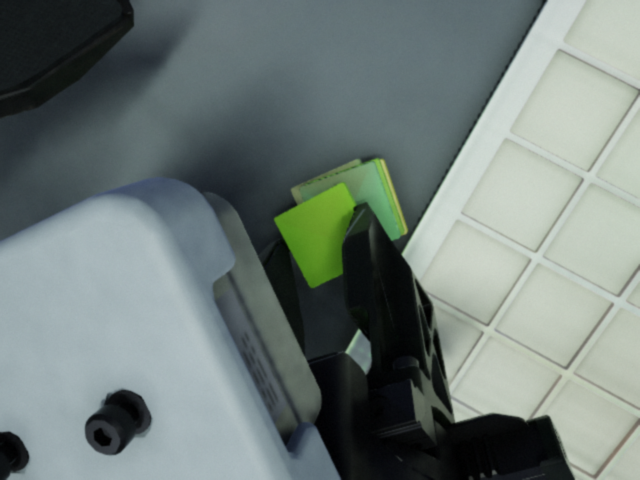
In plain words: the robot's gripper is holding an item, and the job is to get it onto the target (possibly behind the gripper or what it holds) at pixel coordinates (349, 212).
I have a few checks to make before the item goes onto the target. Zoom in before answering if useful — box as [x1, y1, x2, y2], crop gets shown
[230, 120, 450, 340]
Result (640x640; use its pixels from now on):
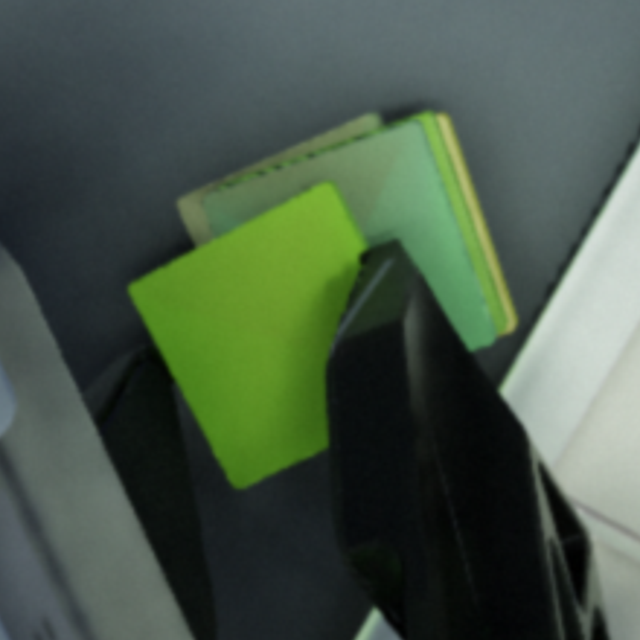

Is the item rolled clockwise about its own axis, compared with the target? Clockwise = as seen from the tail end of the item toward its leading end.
no

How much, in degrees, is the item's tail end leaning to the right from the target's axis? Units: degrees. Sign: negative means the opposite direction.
-1.5

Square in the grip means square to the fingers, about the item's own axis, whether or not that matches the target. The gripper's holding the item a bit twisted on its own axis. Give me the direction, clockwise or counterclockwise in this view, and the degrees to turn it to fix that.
Clockwise, 5.7°

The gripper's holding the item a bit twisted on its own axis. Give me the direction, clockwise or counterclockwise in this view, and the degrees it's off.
Counterclockwise, 5.7°

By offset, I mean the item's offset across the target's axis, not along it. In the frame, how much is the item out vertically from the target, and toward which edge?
7 mm, toward the bottom edge

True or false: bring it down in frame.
False
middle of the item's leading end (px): (286, 334)
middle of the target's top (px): (346, 270)
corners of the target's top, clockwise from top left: (197, 197), (418, 117), (498, 343), (279, 414)
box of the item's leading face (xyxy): [133, 176, 444, 484]
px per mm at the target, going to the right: 8.7
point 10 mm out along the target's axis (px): (332, 287)

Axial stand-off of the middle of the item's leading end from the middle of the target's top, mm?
Unclear when looking along the axis: roughly 0 to 18 mm. A side view would help.
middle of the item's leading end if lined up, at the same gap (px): (342, 275)
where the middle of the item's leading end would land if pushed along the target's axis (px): (291, 328)
